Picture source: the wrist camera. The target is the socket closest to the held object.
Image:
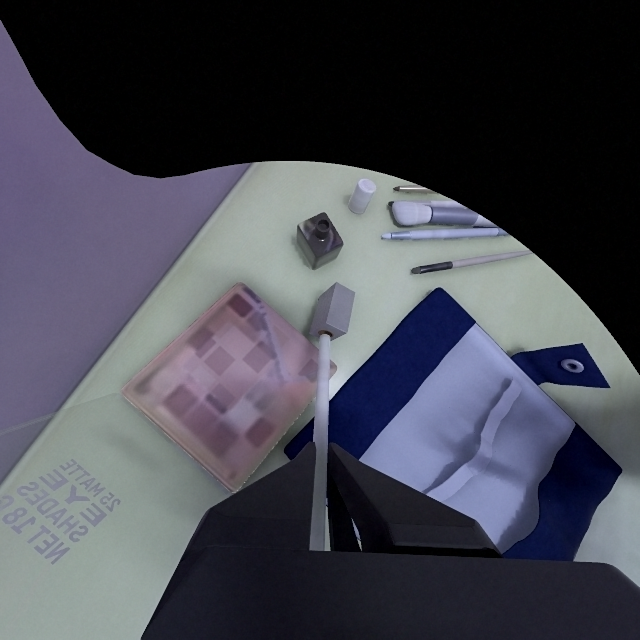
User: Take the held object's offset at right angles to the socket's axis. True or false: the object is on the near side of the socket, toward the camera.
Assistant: True
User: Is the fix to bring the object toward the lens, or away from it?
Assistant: Away from the lens, 3.6 mm.
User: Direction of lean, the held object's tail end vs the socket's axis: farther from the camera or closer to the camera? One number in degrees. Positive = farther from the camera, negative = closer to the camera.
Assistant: -13
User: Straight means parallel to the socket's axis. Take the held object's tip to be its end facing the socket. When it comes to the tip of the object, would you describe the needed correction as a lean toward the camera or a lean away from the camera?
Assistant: Toward
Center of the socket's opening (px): x=325, y=334
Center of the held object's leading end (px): x=325, y=336
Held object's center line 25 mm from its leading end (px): x=323, y=368
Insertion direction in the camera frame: [0.23, -0.85, 0.47]
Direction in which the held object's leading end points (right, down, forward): [0.05, -0.75, 0.66]
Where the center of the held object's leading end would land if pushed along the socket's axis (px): x=326, y=331
